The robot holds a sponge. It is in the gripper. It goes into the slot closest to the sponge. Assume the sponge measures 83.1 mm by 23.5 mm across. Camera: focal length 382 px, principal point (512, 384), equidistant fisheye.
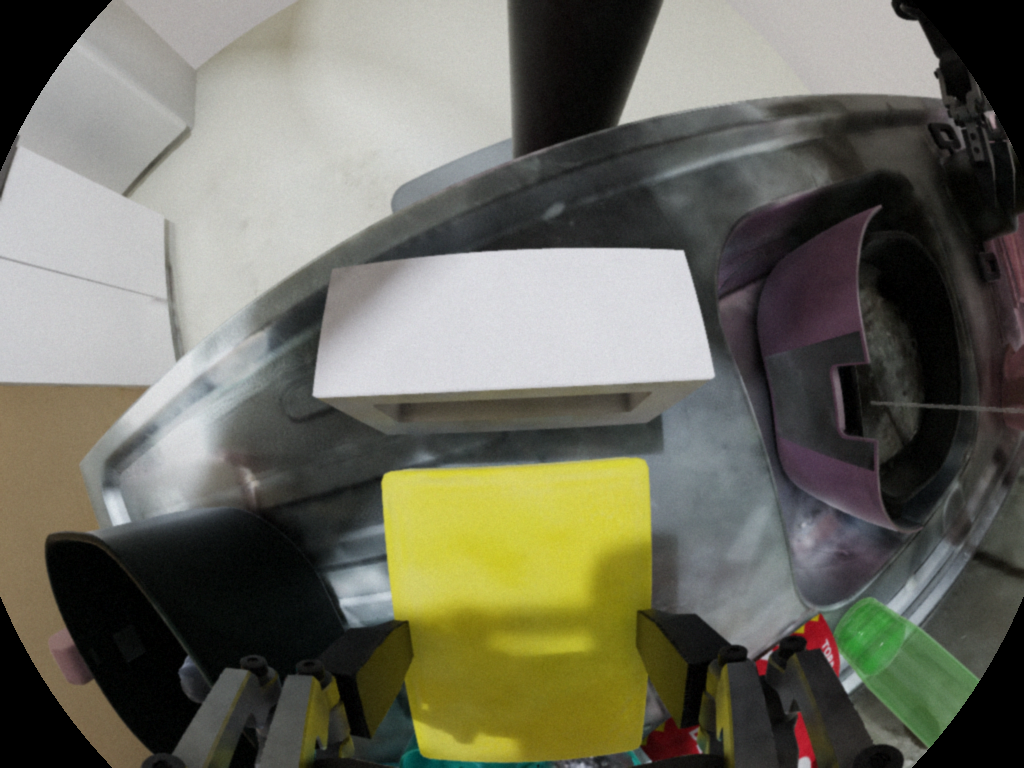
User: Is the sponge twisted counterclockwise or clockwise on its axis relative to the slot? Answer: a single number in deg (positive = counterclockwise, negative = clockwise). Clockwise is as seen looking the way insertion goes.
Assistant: 0
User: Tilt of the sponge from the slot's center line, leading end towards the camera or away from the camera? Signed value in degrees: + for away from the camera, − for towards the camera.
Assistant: -7
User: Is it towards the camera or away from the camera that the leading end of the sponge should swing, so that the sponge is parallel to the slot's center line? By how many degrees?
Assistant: Away, 7°
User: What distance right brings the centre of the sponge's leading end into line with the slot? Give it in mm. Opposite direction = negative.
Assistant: 0.3
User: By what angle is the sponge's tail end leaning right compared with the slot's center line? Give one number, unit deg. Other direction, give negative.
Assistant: 1
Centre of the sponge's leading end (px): (514, 465)
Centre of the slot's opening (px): (512, 409)
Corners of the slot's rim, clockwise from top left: (370, 404), (654, 391), (630, 412), (398, 422)
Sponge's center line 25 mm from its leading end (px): (518, 540)
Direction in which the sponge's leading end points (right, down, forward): [-0.06, -0.98, 0.17]
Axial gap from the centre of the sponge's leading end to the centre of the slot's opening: 18.7 mm
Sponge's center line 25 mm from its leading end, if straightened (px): (517, 542)
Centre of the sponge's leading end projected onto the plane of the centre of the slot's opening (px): (511, 410)
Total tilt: 7°
